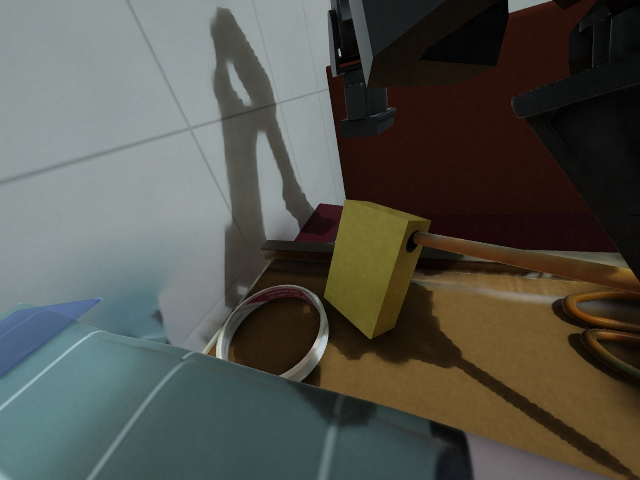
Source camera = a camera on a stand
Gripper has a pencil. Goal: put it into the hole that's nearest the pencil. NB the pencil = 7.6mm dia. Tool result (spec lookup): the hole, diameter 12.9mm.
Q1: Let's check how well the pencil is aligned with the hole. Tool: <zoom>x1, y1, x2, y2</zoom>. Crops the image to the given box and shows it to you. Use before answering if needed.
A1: <zoom>370, 200, 470, 300</zoom>
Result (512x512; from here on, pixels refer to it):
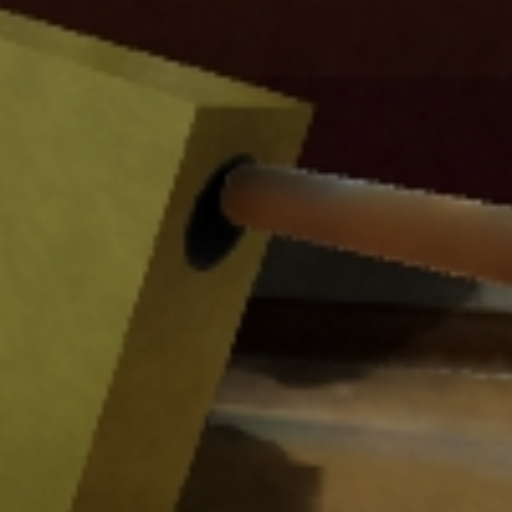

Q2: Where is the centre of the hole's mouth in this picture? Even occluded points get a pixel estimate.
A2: (222, 213)

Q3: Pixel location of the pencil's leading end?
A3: (232, 191)

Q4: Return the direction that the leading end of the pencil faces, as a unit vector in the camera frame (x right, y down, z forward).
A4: [-0.62, -0.20, 0.76]

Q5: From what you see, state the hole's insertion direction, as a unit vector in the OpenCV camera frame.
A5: [-0.58, -0.35, 0.73]

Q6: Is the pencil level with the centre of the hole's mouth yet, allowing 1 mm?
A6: Yes

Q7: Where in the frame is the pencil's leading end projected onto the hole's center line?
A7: (230, 216)

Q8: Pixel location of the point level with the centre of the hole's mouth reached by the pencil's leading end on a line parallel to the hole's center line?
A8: (225, 188)

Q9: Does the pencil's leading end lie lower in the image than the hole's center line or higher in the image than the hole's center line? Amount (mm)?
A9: Higher, 2.8 mm

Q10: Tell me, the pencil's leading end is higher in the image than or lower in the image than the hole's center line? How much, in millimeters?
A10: Higher, 2.8 mm

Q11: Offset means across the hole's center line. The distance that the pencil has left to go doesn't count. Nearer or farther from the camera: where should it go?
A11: farther

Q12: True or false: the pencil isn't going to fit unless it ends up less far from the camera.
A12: False

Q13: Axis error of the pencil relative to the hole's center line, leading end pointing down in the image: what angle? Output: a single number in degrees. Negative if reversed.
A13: +9
